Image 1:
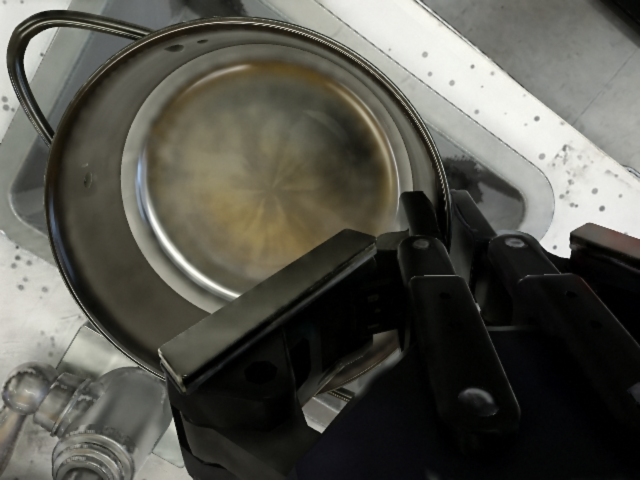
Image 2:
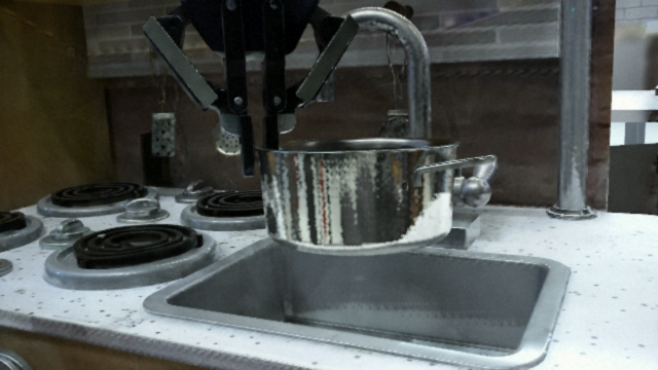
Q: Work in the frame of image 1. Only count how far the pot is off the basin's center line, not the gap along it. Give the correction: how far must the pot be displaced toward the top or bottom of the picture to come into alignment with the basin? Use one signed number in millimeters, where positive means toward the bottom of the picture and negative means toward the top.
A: +15 mm
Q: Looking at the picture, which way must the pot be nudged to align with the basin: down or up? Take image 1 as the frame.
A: Down
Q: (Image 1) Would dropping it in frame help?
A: Yes
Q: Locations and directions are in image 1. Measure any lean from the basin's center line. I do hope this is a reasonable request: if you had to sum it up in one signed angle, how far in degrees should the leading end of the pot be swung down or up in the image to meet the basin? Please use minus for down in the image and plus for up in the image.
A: -4°
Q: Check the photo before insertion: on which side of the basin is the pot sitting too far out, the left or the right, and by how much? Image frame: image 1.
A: The right, 6 mm
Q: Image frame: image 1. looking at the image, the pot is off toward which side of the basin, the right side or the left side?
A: the right side
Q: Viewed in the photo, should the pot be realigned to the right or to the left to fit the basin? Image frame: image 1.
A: Left
